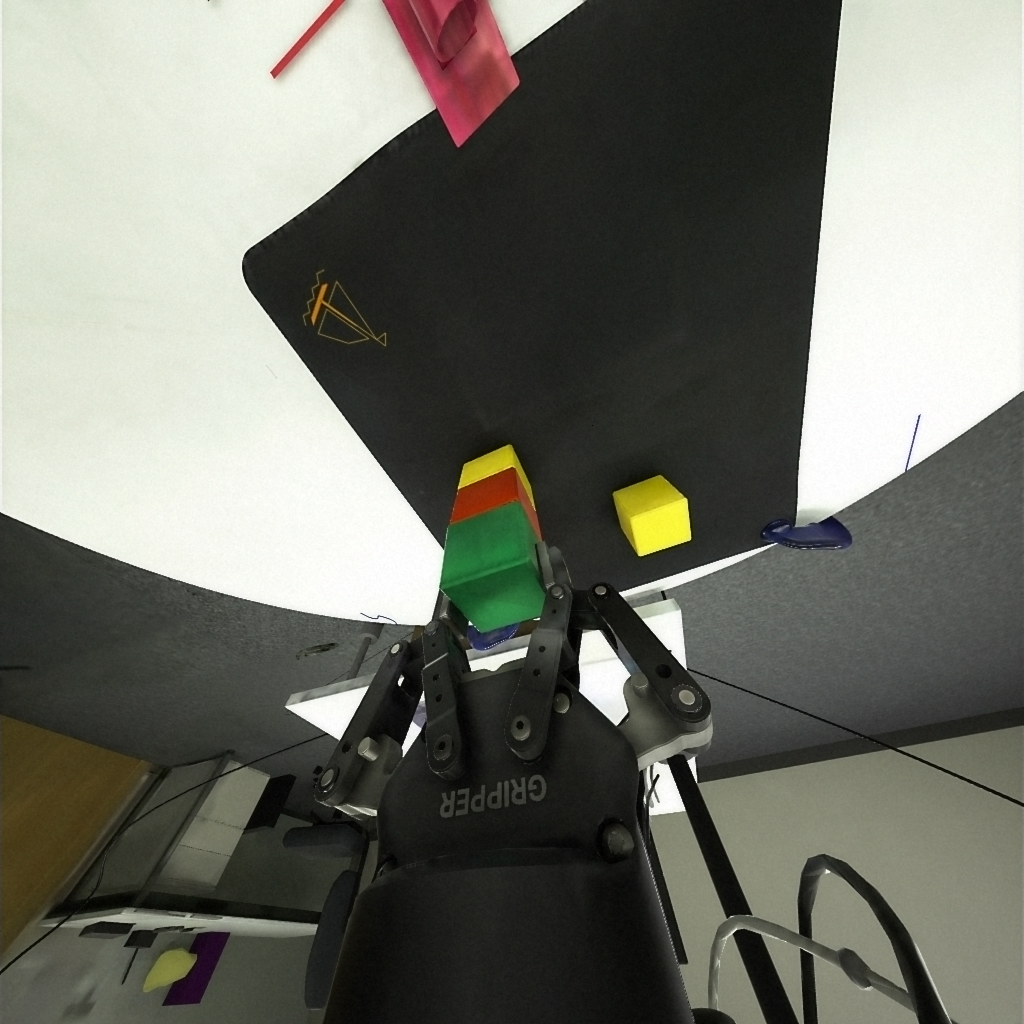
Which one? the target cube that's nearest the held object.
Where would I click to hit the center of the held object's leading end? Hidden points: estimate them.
[497, 537]
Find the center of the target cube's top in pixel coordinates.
[498, 538]
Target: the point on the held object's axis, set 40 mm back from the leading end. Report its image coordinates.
[500, 586]
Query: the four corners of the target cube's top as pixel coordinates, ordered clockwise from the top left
[448, 524], [517, 497], [543, 551], [481, 573]
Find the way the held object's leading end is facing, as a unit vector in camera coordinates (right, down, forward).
[-0.07, -0.61, 0.79]
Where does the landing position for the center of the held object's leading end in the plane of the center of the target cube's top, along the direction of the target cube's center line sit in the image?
[497, 535]
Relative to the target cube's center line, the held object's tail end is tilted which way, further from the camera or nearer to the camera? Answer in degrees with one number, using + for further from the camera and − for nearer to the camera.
5.6
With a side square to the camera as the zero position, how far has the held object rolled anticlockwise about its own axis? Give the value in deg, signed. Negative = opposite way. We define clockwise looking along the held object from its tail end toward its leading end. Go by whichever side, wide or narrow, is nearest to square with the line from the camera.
21.2
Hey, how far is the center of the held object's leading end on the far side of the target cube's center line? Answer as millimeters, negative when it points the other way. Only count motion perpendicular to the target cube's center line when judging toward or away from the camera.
-3
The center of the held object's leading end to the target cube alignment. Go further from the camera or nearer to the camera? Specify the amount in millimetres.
further, 3 mm
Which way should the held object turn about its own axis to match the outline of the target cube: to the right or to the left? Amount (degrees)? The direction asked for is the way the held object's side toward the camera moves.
left, 1.2°
